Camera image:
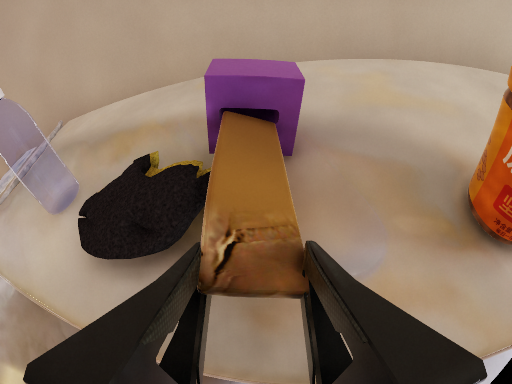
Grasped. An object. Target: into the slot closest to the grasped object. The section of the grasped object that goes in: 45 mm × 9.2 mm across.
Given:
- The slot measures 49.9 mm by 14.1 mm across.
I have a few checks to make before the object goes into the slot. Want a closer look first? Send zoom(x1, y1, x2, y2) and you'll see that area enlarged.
zoom(100, 40, 370, 310)
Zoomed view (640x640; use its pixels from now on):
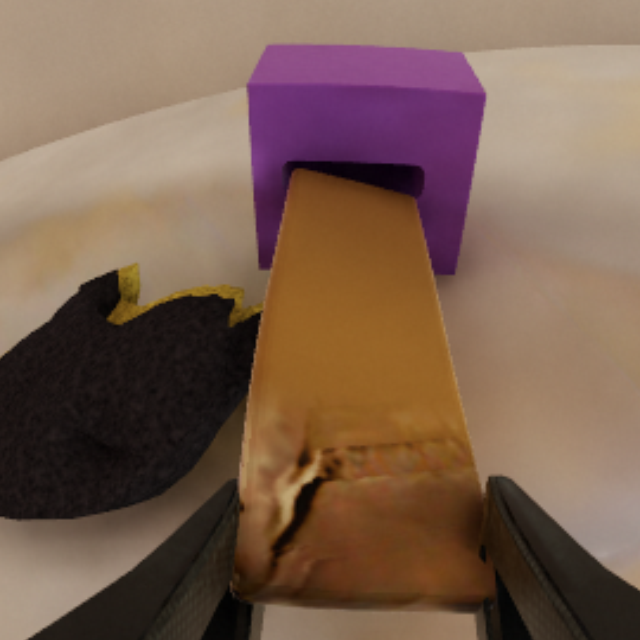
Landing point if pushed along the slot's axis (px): (353, 186)
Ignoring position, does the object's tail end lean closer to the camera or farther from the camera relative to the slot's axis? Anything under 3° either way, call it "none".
Closer
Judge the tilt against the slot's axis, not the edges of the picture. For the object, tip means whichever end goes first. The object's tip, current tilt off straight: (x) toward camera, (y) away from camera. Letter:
y
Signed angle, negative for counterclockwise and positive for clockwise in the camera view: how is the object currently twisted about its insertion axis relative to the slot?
14°
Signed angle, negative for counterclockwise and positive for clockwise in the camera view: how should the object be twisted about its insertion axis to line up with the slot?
-14°
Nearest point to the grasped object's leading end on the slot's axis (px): (353, 182)
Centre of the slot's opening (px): (353, 179)
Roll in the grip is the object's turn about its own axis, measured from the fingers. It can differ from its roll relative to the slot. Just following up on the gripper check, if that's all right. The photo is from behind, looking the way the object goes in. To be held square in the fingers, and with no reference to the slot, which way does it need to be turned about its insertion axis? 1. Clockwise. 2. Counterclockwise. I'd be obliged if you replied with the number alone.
2
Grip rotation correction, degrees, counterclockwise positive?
+17°
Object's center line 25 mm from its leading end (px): (354, 223)
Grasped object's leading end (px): (353, 189)
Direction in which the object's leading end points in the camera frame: [-0.04, -0.67, 0.74]
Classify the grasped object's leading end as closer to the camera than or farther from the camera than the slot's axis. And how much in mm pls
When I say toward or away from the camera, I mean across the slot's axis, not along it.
2.9 mm farther
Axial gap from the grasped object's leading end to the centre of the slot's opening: 2.2 mm
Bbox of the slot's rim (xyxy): [281, 160, 426, 199]
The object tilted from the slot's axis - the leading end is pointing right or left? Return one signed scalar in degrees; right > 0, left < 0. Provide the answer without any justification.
-1
